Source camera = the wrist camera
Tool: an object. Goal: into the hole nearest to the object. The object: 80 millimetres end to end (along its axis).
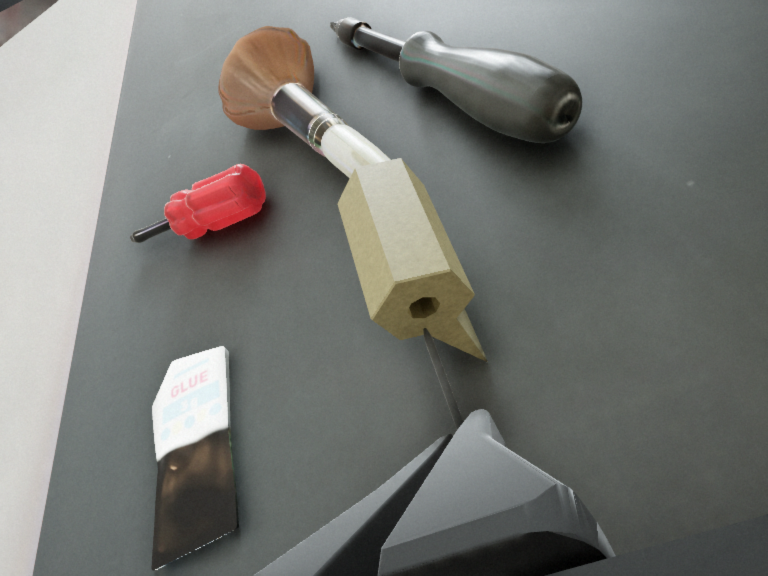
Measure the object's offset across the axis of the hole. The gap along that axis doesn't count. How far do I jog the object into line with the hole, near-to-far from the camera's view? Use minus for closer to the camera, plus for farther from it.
-4.9 mm
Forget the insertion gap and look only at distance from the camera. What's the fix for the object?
Move it toward the camera.
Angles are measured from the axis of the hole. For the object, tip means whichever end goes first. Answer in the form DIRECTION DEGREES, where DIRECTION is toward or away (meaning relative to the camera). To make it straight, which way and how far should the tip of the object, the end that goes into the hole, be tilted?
away 14
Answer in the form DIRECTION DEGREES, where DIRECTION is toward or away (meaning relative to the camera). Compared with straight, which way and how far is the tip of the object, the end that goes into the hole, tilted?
toward 14
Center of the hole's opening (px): (423, 307)
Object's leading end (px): (424, 328)
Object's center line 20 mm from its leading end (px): (452, 404)
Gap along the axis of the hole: 2.4 mm
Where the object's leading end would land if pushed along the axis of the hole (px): (421, 321)
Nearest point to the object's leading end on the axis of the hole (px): (426, 315)
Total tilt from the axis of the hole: 14°
